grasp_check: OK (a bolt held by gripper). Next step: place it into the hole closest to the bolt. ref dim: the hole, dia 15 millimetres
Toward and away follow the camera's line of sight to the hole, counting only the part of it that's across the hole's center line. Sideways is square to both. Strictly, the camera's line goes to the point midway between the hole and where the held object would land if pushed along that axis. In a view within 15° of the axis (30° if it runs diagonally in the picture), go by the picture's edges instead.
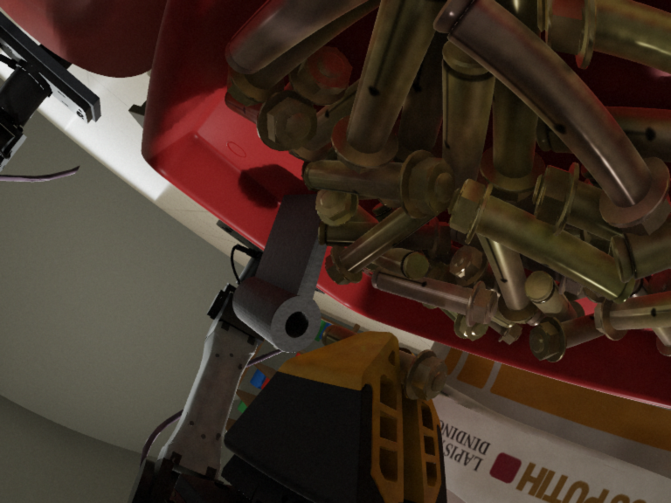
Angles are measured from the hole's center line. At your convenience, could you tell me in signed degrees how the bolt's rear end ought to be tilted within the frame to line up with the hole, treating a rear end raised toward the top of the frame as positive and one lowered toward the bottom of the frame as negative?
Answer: -2°
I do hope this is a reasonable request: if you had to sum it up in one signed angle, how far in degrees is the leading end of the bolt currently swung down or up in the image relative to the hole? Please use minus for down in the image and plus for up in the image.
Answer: -2°
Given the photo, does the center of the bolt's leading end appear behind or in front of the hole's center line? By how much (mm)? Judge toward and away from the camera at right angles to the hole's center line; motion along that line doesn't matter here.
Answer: 4.2 mm in front
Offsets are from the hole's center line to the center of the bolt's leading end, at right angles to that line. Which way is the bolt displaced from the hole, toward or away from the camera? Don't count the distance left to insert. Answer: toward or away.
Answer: toward
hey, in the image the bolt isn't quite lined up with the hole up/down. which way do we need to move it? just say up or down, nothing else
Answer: down
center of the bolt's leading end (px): (330, 335)
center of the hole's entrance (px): (297, 324)
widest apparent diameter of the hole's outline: 28 px
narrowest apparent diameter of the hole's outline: 22 px
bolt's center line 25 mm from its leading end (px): (368, 352)
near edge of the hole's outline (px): (287, 319)
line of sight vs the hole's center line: 38 degrees
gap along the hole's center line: 30.9 mm
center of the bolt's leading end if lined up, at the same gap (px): (332, 344)
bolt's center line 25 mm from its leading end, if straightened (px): (368, 354)
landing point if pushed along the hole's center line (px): (294, 316)
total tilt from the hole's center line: 2 degrees
